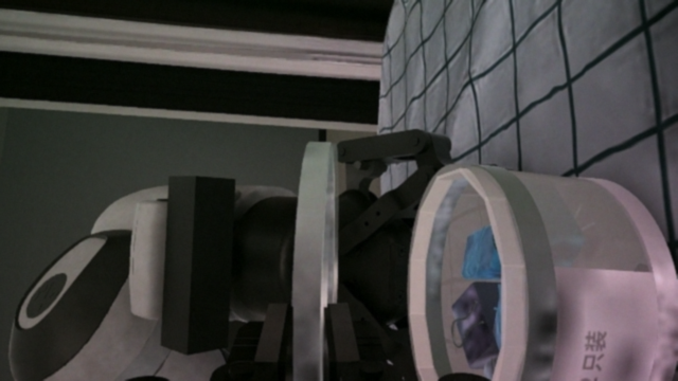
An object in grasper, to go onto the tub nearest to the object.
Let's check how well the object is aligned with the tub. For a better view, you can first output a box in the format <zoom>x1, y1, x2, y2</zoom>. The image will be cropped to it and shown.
<zoom>270, 1, 650, 381</zoom>
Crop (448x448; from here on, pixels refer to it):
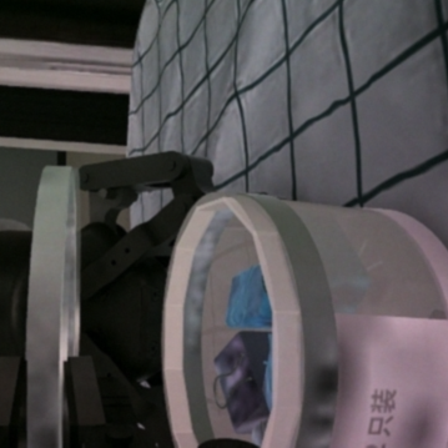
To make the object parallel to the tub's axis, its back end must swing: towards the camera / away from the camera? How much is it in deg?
towards, 11.6°
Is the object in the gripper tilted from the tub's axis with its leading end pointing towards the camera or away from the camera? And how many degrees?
towards, 11.6°
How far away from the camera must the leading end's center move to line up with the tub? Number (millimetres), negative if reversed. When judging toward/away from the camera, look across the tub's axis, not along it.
7.2
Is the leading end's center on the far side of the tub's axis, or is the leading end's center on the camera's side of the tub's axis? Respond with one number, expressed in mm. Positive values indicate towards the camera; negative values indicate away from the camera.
7.2
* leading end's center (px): x=74, y=338
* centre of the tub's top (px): x=208, y=342
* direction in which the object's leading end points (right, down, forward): [1.00, 0.02, -0.03]
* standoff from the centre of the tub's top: 44.6 mm
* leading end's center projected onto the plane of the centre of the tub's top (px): x=216, y=341
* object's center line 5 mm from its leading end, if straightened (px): x=58, y=338
